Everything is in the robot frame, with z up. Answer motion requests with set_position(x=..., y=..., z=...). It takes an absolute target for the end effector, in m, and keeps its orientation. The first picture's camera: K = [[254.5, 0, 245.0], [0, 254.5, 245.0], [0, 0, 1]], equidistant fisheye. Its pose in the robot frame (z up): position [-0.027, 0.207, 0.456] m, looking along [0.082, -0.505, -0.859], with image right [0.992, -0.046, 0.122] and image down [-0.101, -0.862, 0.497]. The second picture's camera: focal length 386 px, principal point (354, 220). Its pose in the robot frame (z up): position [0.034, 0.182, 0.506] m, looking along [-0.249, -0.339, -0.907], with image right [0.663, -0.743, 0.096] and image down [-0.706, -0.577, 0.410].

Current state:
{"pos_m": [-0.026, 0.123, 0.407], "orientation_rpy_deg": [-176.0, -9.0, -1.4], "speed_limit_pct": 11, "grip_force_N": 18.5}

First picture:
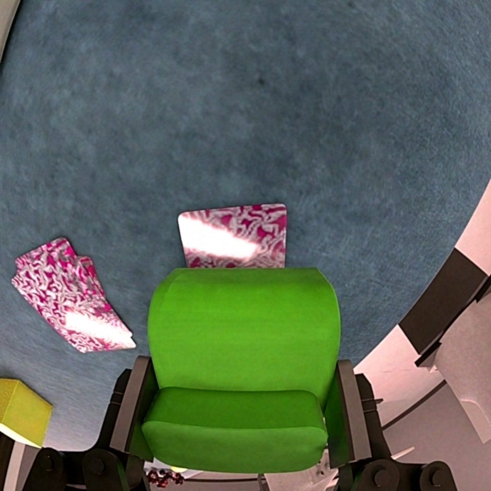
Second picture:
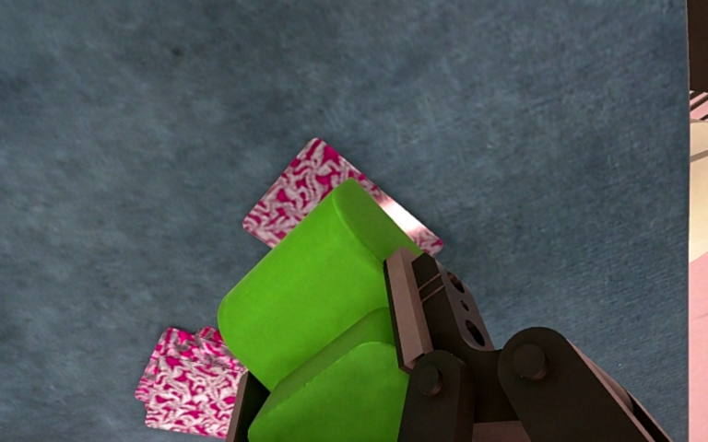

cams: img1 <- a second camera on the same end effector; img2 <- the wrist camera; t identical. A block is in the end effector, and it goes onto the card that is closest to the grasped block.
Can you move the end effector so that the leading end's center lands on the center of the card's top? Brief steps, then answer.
Now at [-0.026, 0.123, 0.407]
Move by [0.000, -0.001, -0.046]
x: -0.026 + 0.000 = -0.026
y: 0.123 - 0.001 = 0.122
z: 0.407 - 0.046 = 0.361
So: set_position(x=-0.026, y=0.122, z=0.361)

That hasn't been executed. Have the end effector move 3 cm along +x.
set_position(x=0.004, y=0.123, z=0.407)
